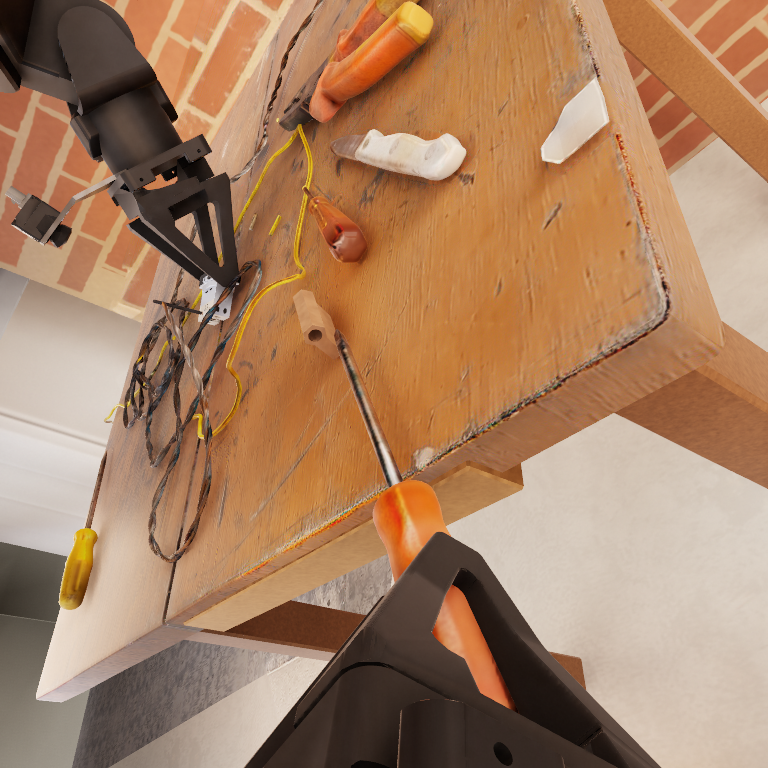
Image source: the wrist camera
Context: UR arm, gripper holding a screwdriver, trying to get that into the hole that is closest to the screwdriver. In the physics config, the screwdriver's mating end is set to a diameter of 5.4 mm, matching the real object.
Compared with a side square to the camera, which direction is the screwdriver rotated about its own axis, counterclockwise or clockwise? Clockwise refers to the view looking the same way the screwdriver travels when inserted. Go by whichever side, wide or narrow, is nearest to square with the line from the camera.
counterclockwise

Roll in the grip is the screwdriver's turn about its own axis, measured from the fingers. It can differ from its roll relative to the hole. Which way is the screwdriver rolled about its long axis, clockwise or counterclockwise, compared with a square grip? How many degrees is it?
16° clockwise

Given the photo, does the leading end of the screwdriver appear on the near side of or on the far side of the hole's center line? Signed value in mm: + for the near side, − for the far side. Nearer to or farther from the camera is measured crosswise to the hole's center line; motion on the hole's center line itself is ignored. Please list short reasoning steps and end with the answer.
Leading end at (336, 329), hole at (315, 335)
Gap along the axis ≈ 10.9 mm
Pushed straight in, it lands at (332, 318)
Its miss has a component of 11.3 px to the near side
Scale that way ≈ 1.89 px/mm
Offset = 11.3 / 1.89 = 6.0 mm
Answer: 6.0

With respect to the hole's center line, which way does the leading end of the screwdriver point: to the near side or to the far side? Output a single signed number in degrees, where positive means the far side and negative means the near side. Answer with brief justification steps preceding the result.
If it were straight, the screwdriver would be seen about 31° from end-on
It's seen about 32° from end-on
Its rear end leans 32 - 31 = 1° to the far side, so its leading end points to the near side
Answer: -1

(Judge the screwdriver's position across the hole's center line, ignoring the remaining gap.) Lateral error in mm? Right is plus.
10.0 mm

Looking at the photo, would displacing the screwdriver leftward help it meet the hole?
Yes

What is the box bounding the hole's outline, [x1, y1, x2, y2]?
[308, 329, 322, 341]

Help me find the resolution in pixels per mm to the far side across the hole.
1.9

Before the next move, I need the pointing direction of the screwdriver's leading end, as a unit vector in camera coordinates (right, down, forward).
[-0.25, -0.57, 0.78]
